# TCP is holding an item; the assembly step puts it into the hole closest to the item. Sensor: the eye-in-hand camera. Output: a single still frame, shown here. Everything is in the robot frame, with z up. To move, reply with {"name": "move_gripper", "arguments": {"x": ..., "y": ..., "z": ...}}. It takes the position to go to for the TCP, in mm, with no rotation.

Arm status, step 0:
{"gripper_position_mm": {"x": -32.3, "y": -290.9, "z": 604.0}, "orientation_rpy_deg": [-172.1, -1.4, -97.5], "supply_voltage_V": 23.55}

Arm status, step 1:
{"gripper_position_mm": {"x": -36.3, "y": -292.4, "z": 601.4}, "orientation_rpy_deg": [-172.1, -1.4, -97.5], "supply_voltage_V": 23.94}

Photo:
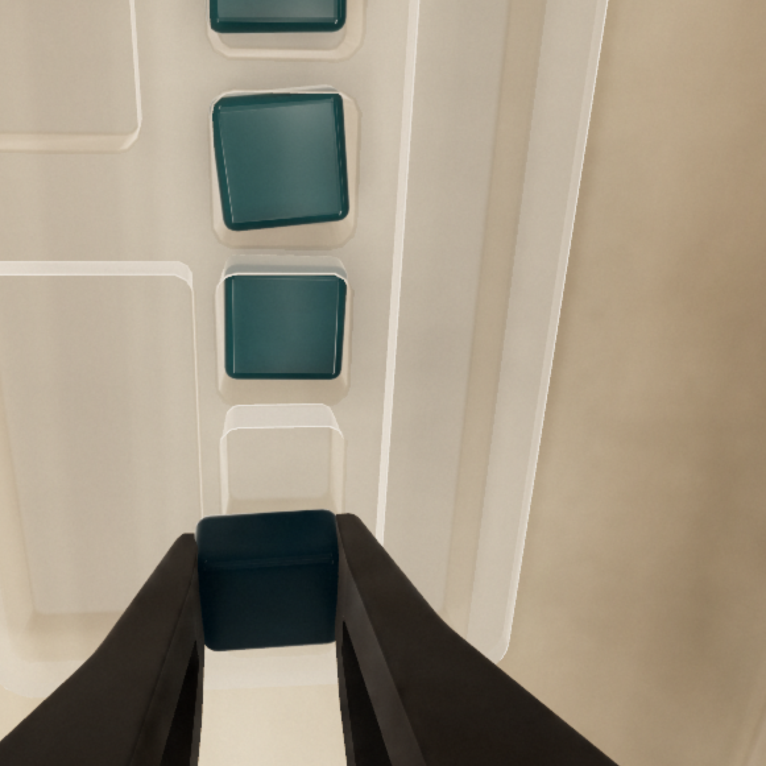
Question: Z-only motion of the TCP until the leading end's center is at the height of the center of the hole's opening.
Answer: {"name": "move_gripper", "arguments": {"x": -36.3, "y": -292.4, "z": 577.6}}
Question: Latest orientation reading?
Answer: [-172.1, -1.4, -97.5]
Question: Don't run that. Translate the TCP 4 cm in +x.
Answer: {"name": "move_gripper", "arguments": {"x": 3.7, "y": -292.4, "z": 601.4}}
